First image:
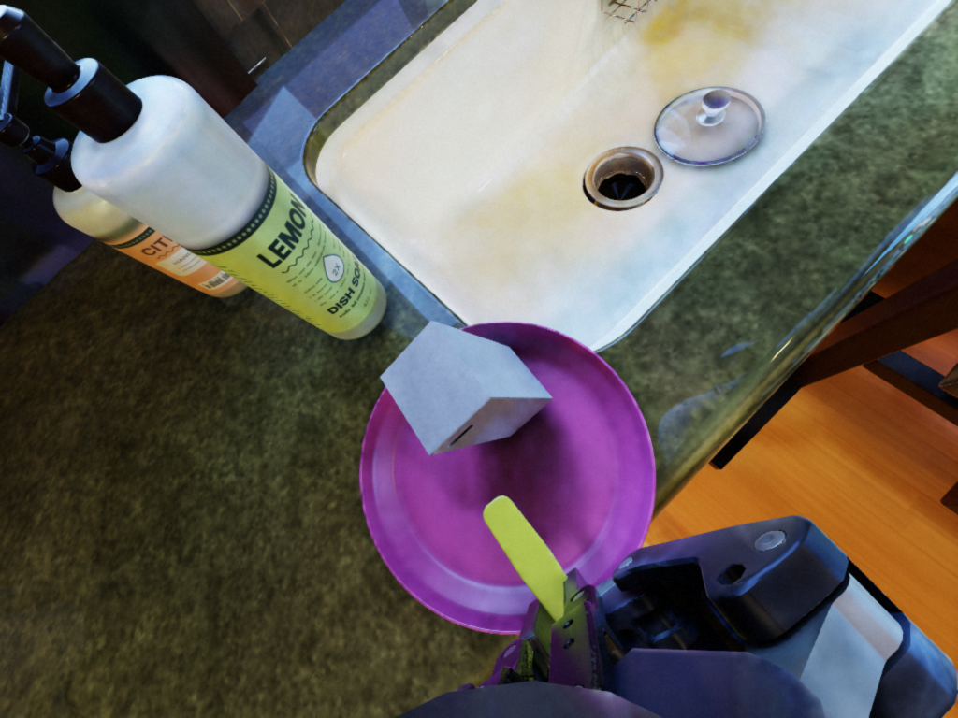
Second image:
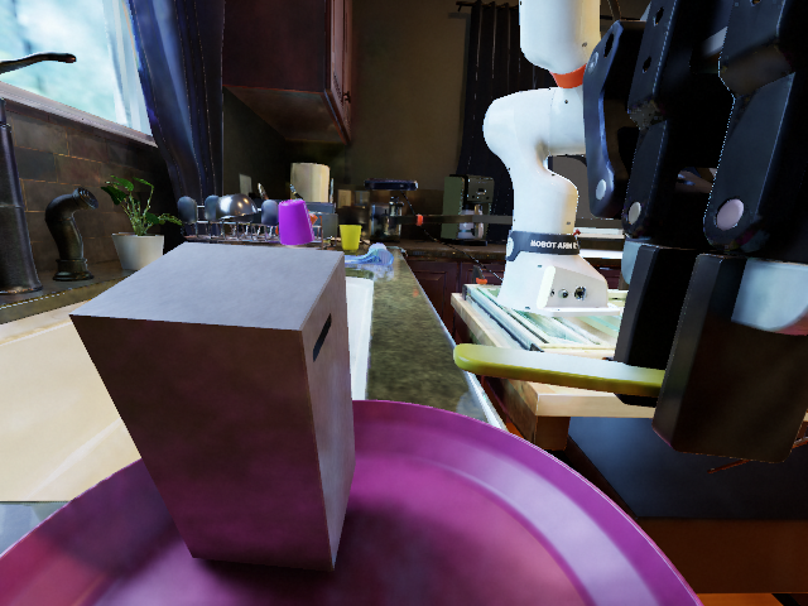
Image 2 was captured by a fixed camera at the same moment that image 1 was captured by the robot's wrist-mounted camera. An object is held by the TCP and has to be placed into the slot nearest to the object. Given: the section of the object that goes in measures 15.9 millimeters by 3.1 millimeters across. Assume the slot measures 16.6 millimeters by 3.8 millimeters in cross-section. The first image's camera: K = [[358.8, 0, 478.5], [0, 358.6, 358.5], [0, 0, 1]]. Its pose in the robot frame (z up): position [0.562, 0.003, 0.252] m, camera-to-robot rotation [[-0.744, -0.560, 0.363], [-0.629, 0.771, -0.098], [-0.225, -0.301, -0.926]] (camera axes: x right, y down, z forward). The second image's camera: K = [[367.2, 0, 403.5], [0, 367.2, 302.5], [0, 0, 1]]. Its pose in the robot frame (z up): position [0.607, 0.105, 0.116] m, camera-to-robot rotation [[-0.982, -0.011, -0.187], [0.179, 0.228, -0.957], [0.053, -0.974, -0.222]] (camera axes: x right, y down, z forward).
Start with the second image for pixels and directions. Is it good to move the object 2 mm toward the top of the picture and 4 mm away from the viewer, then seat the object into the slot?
No. Tilt the object's tail end 3.4 degrees toward the top of the picture, pivoting on its leading end. Twist it 20.7 degrees anticlockwise, as seen from its tail end. Then make that move, and guide it straight in.
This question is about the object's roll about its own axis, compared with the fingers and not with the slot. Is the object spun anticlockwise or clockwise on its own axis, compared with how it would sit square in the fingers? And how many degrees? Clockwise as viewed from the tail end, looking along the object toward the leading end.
clockwise, 4.2 degrees
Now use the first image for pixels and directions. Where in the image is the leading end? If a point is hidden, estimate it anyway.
[491, 501]
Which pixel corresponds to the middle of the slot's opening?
[460, 436]
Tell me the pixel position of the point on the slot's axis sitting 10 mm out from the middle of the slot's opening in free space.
[472, 453]
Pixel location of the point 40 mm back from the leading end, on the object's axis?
[552, 587]
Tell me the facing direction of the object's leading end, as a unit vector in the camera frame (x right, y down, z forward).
[-0.59, -0.74, 0.31]
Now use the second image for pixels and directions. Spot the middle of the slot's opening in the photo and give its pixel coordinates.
[322, 335]
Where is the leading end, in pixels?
[454, 355]
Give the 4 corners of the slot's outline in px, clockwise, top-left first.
[330, 311], [331, 323], [313, 364], [312, 350]
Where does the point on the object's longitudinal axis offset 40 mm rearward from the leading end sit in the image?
[634, 379]
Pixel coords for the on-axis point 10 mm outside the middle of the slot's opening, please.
[364, 338]
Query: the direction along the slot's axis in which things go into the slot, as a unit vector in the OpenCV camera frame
[-1.00, -0.06, 0.05]
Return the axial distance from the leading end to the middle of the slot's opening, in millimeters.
31 mm
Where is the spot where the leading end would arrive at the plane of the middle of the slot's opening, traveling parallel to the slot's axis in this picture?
[316, 345]
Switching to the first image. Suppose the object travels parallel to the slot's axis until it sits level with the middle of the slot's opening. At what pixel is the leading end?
[452, 442]
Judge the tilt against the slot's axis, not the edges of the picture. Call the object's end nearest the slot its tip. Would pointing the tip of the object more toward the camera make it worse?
Yes
